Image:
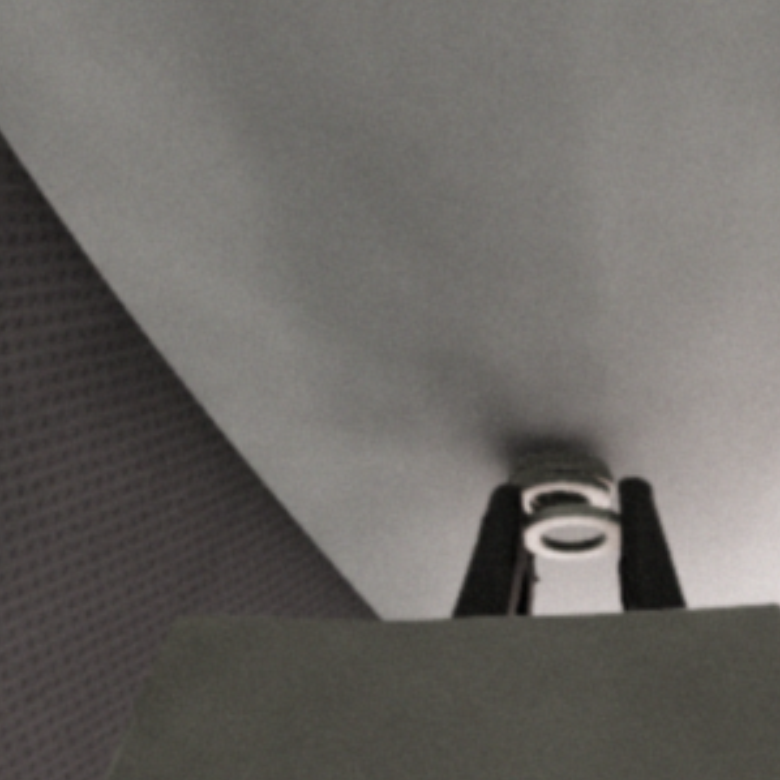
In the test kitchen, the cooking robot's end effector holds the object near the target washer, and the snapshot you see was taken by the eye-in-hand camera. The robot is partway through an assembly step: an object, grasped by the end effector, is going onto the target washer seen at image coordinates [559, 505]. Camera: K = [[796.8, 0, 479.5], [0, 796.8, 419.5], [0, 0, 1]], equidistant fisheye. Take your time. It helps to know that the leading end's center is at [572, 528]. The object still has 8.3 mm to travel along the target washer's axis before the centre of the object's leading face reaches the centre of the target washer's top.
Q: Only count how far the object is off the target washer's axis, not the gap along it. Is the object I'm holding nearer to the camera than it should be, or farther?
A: It's nearer than it should be.

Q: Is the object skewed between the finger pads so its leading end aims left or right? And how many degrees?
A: Unclear from this view: somewhere between 44° left and 9° right. A closer look or another angle would help.
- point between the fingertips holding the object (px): [572, 496]
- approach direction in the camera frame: [0.03, -0.85, 0.53]
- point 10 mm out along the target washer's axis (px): [560, 554]
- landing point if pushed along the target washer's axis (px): [571, 486]
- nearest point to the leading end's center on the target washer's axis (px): [560, 546]
